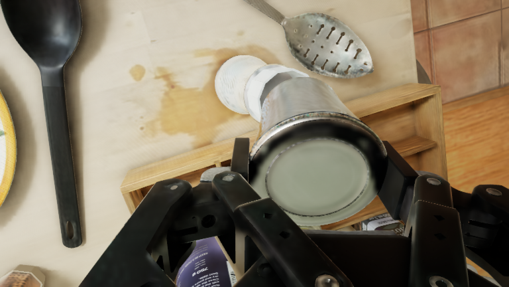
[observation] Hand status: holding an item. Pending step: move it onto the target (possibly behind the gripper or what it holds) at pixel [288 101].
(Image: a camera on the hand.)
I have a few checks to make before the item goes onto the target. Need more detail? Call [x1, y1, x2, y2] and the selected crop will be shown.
[250, 40, 430, 220]
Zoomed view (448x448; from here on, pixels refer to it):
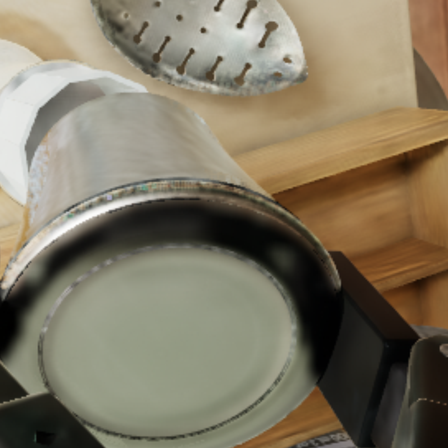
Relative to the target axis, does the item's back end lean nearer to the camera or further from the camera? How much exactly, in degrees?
Nearer, 3°
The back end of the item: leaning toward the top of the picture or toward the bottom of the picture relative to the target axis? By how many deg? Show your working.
Leading end at (125, 182)
50 mm back along its center line: (156, 310)
If it were straight, that would be at (218, 224)
The difference has a component of 103.9 px toward the bottom of the picture
At about 5.29 px/mm, that's 103.9 / 5.29 = 19.6 mm
Its back end leans asin(19.6 / 50) = 23° that way, so its leading end points toward the top of the picture
=> Down, 23°
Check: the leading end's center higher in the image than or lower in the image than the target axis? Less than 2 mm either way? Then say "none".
Lower
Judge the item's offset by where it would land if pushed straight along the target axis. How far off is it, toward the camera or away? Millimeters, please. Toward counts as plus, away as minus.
-3.8 mm
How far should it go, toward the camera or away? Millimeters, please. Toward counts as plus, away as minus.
+3.8 mm
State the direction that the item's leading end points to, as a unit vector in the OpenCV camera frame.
[0.00, -0.57, 0.82]
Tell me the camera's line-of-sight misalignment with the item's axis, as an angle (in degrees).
30°
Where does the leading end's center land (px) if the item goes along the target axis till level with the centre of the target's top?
(102, 172)
